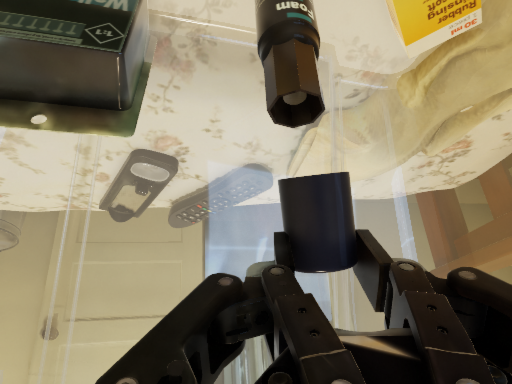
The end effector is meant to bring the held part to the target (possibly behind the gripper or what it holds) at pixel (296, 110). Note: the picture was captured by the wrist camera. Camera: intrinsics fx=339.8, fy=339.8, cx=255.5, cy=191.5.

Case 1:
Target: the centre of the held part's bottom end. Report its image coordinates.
[312, 175]

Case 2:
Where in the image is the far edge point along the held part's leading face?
[312, 176]

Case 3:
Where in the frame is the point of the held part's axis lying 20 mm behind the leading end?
[317, 216]

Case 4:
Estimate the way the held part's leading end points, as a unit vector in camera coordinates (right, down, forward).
[-0.11, -0.99, -0.01]

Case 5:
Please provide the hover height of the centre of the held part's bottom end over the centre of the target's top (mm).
30.2 mm

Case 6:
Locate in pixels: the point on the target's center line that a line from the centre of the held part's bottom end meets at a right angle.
[302, 162]

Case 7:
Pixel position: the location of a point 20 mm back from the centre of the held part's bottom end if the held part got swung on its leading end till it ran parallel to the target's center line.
[318, 213]

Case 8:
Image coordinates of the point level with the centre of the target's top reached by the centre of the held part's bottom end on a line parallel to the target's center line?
[305, 126]

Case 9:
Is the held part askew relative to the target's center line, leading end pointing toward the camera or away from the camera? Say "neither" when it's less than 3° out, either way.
Toward

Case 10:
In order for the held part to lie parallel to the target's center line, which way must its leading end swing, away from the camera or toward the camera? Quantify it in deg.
Away, 27°

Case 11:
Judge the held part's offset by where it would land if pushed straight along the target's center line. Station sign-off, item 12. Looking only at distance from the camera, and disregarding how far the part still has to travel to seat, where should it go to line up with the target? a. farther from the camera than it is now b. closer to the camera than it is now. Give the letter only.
b

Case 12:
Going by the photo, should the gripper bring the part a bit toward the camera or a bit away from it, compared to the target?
A bit toward the camera, 14.1 mm.

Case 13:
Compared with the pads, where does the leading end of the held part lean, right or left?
Left
